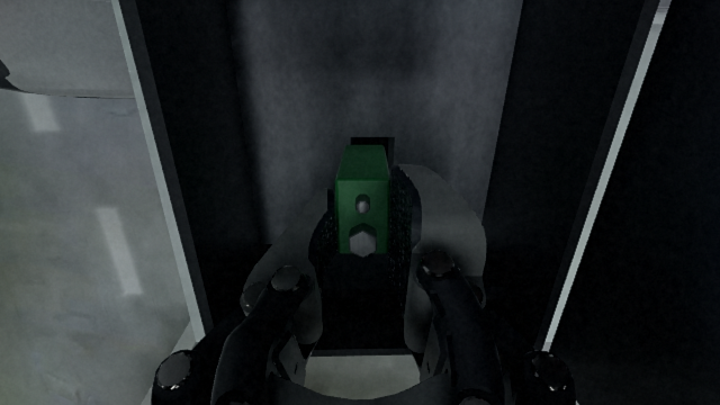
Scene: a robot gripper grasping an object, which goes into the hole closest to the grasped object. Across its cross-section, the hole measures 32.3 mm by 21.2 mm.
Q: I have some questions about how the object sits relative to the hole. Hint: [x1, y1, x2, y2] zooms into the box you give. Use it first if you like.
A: [260, 90, 440, 270]
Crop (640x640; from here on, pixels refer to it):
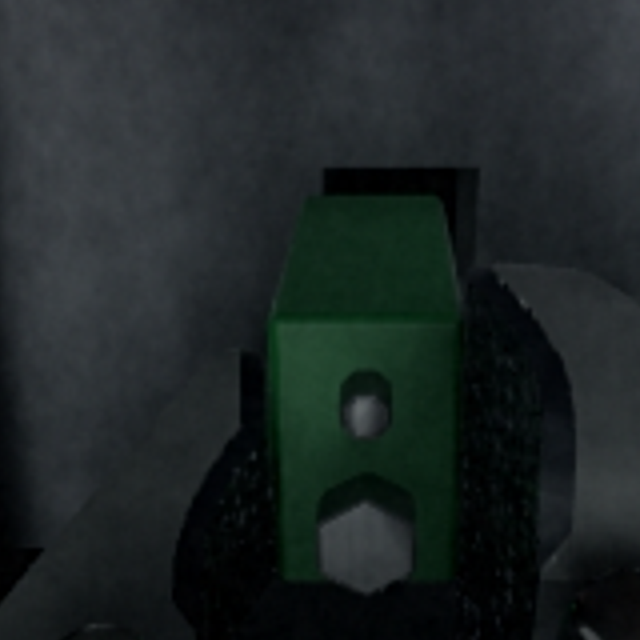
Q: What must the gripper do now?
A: Swing the object's back end 2.8 degrees right, pivoting on its leading end. Shift the object 4 mm right and 2 mm towards the camera. Then guide it straight in.
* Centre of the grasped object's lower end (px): (372, 299)
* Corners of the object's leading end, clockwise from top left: (301, 193), (443, 192), (438, 398), (307, 398)
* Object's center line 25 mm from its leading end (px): (370, 365)
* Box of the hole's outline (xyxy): [320, 166, 480, 387]
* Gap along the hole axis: 1 mm
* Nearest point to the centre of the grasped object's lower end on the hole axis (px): (398, 283)
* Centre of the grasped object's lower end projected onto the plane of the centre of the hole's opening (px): (372, 297)
